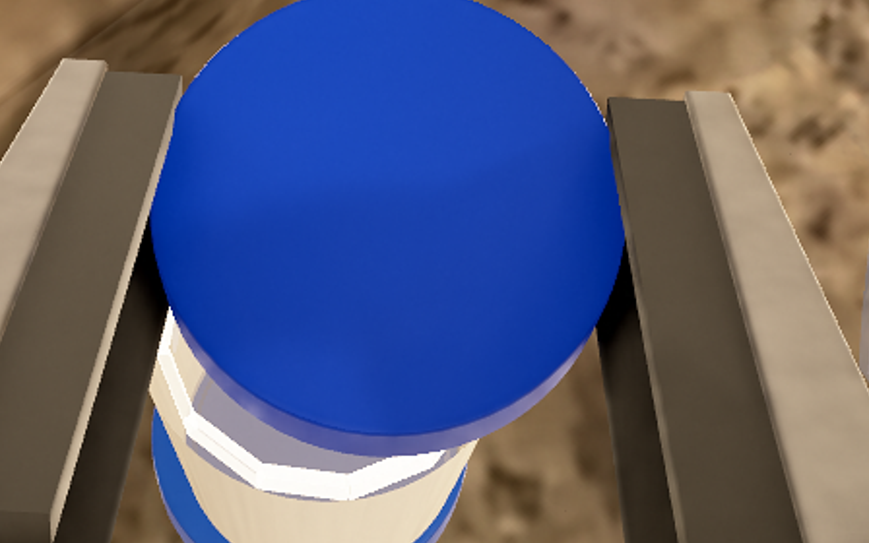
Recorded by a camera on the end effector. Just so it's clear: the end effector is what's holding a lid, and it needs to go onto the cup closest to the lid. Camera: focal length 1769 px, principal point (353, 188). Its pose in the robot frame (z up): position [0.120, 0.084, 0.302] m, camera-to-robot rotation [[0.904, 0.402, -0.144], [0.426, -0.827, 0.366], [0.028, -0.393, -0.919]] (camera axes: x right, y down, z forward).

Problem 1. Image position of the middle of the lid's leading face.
(385, 231)

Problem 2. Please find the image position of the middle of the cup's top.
(327, 315)

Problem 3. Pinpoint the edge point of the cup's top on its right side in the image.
(499, 330)

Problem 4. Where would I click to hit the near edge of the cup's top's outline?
(312, 485)

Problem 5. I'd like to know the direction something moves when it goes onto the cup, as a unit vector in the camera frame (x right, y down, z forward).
[-0.03, 0.39, 0.92]

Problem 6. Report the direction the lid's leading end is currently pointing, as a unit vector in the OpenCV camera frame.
[-0.01, 0.32, 0.95]

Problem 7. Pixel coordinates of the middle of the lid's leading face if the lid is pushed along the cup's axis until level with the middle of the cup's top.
(375, 316)

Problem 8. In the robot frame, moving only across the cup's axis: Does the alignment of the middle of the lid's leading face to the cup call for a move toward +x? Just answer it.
No

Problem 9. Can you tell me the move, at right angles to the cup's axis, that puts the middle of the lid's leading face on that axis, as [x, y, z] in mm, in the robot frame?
[-4.9, -2.3, 0.0]

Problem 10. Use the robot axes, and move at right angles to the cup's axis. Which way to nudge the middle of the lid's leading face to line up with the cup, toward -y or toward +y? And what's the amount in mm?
-y, 2 mm

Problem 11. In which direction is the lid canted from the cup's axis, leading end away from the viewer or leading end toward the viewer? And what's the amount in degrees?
Away, 4°

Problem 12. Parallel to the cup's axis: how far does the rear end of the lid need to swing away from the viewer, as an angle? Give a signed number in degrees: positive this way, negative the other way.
4

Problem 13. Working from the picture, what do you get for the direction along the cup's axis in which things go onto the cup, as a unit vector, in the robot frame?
[0.00, 0.00, -1.00]
